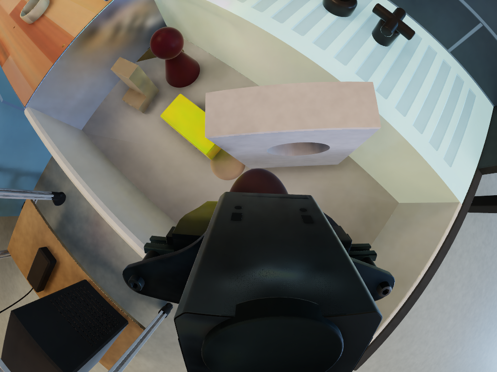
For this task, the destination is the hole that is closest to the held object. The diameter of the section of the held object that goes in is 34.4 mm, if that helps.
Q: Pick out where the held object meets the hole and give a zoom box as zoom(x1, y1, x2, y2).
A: zoom(110, 50, 370, 310)
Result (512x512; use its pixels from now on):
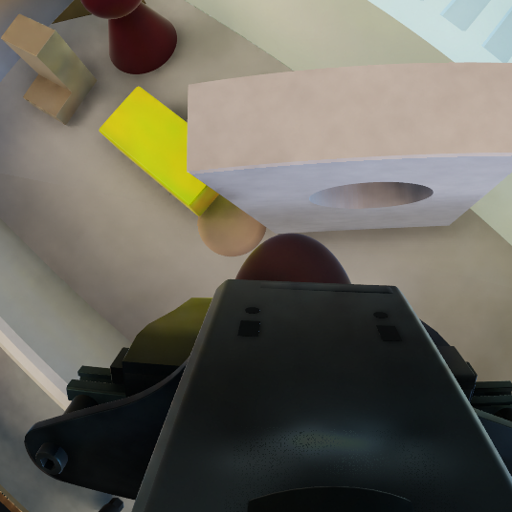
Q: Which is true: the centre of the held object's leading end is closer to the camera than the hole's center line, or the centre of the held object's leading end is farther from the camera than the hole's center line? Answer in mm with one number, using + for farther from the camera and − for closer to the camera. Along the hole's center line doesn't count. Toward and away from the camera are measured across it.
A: -11.9
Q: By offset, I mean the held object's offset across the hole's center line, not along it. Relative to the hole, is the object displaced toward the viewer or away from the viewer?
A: Toward the viewer
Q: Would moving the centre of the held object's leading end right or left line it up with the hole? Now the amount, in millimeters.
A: Right, 25.5 mm
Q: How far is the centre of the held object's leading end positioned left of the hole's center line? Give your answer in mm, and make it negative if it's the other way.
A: 25.5
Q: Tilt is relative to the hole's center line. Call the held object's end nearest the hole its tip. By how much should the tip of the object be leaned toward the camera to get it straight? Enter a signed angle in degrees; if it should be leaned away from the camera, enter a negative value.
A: 15°
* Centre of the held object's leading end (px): (289, 236)
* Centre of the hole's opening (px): (371, 196)
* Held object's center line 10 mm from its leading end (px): (290, 268)
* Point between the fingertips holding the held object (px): (293, 327)
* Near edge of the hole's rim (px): (376, 182)
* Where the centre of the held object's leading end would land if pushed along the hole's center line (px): (288, 192)
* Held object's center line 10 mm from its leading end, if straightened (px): (290, 270)
